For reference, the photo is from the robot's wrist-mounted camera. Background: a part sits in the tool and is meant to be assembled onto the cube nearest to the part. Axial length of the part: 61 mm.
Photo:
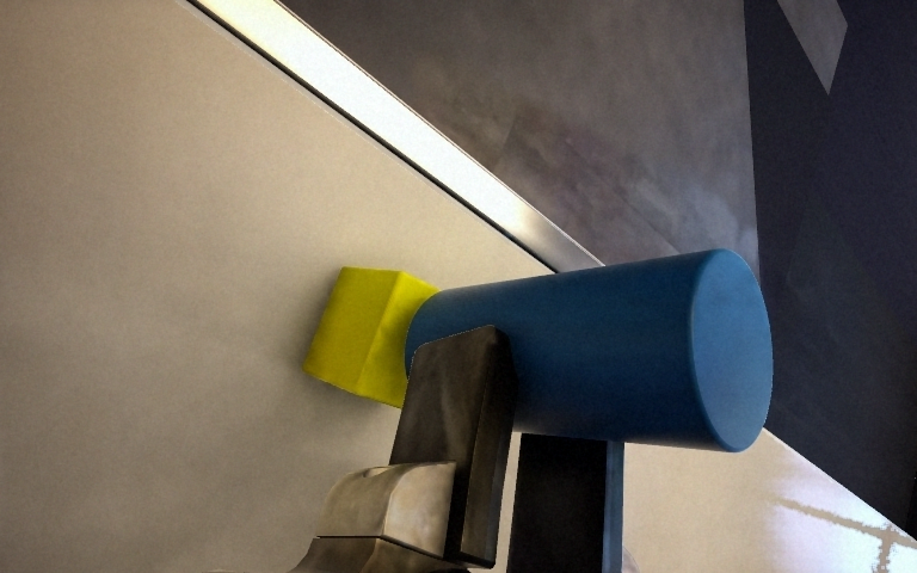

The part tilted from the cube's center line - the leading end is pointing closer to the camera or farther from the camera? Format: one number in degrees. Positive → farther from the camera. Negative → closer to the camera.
-3
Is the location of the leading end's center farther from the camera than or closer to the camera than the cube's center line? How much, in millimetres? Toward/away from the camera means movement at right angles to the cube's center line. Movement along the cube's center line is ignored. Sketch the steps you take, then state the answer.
Leading end at x=456, y=356, cube at x=428, y=351
Gap along the axis ≈ 5.7 mm
Pushed straight on, it lands at x=440, y=352
Its miss has a component of 12.4 px farther from the camera
Scale that way ≈ 3.51 px/mm
Offset = 12.4 / 3.51 = 3.5 mm
Final answer: 3.5 mm farther
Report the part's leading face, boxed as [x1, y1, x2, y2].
[402, 288, 501, 425]
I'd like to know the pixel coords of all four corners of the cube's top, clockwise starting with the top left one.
x=401, y=268, x=491, y=314, x=452, y=427, x=354, y=394
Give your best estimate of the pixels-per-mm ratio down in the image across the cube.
4.5
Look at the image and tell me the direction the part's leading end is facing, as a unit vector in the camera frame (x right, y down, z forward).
[-0.69, 0.09, 0.71]
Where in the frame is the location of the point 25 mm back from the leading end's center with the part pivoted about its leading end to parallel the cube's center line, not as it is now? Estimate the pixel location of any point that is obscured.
x=538, y=375
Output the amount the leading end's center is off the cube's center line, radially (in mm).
3.5
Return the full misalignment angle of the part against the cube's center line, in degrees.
10
